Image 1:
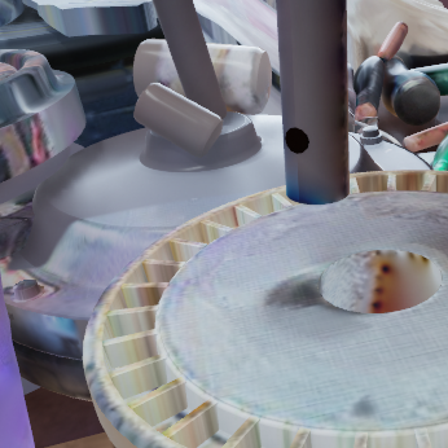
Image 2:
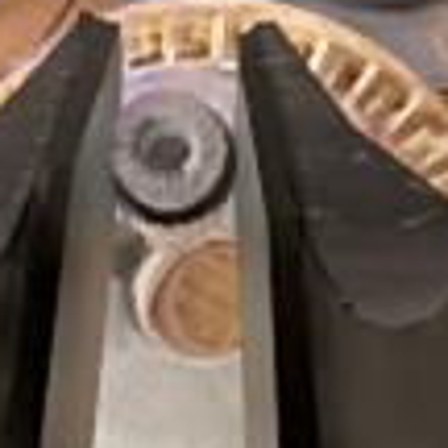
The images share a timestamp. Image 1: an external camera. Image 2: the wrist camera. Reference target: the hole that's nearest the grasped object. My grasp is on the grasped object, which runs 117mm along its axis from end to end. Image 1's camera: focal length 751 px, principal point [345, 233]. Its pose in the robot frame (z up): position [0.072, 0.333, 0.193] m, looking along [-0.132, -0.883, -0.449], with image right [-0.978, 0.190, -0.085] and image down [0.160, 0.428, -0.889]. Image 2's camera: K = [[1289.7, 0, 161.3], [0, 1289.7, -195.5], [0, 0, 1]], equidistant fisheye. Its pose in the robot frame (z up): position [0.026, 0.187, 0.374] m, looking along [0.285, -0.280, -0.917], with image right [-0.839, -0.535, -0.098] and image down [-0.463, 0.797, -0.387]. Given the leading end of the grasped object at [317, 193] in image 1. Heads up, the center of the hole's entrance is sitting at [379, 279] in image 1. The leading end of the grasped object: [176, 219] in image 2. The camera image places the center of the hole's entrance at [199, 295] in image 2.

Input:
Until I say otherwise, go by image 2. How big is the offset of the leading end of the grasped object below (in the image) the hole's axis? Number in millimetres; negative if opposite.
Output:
-14.3

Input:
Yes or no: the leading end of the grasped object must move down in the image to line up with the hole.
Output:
Yes

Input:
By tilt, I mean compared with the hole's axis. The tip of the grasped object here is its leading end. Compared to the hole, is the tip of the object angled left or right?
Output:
Left.

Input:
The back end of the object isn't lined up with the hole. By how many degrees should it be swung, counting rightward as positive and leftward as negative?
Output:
-5°

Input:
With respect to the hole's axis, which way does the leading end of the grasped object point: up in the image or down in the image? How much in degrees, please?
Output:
1° up

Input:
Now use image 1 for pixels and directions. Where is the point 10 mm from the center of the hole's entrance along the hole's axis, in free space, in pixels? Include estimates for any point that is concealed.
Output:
[376, 239]

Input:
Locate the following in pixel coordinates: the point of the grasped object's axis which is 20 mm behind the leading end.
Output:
[314, 104]

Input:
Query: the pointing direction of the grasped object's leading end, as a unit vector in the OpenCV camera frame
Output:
[0.02, 0.91, 0.41]

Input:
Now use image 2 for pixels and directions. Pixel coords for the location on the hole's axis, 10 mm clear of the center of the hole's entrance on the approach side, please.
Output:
[196, 294]

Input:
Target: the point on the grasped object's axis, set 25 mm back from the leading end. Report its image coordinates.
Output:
[175, 210]

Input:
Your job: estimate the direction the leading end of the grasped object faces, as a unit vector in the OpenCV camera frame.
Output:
[0.02, 0.38, 0.93]

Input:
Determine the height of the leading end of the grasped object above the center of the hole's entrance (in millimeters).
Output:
18.0

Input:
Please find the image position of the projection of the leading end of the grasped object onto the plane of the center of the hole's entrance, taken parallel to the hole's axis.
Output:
[183, 226]

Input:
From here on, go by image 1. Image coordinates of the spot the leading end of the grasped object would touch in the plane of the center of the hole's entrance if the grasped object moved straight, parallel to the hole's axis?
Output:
[325, 265]

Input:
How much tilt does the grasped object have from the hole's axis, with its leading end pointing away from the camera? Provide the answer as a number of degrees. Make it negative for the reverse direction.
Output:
-2
